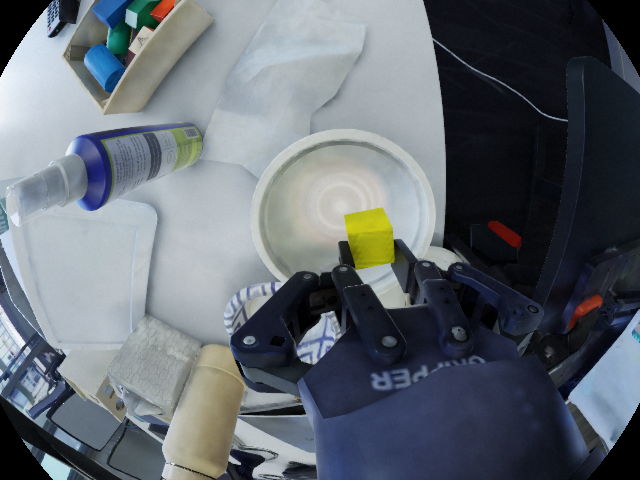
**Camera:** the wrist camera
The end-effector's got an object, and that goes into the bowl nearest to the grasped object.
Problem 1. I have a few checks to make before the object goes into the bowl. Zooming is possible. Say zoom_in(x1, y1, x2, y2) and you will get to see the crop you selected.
zoom_in(210, 60, 510, 360)
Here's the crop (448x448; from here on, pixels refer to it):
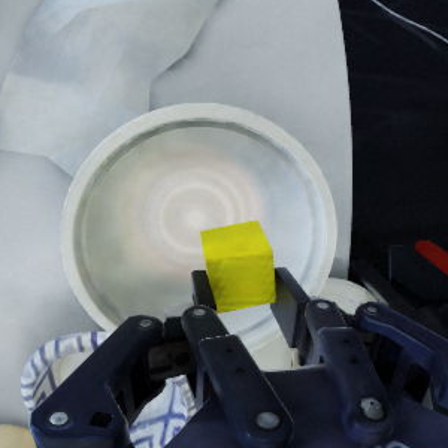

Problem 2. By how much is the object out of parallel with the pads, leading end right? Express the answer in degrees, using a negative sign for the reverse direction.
1

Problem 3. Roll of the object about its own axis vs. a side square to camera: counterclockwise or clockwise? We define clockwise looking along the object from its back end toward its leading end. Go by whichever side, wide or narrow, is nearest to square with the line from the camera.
clockwise

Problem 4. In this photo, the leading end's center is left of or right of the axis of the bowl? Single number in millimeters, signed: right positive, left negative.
15.1

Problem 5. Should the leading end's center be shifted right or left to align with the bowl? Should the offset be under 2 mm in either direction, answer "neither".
left

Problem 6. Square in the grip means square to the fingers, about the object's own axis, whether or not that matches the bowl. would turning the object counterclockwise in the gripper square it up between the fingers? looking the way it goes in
no

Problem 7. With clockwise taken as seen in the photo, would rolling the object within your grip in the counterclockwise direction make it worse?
Yes

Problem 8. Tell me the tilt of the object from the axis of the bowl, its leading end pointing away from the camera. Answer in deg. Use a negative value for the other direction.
-7

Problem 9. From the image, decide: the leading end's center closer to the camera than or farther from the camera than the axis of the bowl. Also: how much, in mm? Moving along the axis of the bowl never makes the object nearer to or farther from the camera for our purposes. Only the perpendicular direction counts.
closer, 1.3 mm

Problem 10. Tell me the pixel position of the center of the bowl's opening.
[202, 250]

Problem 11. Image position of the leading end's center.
[232, 250]

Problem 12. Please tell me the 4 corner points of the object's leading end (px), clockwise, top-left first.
[199, 230], [257, 219], [263, 268], [209, 278]

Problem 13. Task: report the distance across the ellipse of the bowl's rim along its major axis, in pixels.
250 px

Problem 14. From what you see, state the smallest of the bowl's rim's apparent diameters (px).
231 px

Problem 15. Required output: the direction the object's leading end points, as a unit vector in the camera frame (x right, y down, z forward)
[0.00, -0.55, 0.84]

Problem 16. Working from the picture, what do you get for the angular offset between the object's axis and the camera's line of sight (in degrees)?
32°

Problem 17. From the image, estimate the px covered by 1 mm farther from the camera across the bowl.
1.7

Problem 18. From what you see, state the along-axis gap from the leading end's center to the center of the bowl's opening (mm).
13.3 mm

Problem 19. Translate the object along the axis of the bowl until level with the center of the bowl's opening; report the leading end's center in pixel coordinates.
[229, 240]
